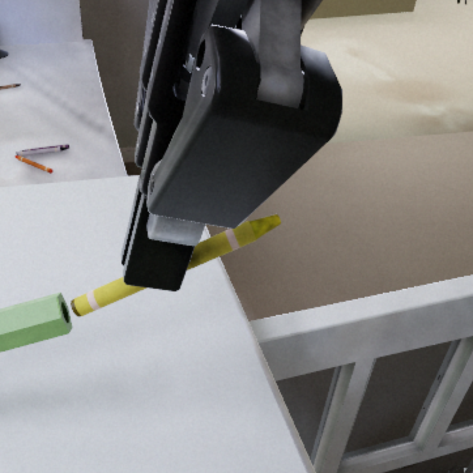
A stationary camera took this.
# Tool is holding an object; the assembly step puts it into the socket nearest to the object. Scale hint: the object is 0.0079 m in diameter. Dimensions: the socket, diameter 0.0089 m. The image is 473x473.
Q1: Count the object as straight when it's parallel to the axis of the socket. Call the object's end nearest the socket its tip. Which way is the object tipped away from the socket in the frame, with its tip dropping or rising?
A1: dropping
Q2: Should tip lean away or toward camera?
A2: toward
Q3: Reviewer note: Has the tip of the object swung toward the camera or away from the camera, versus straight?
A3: The tip has swung 10° away from the camera.
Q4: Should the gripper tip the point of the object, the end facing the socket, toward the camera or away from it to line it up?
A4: Toward the camera
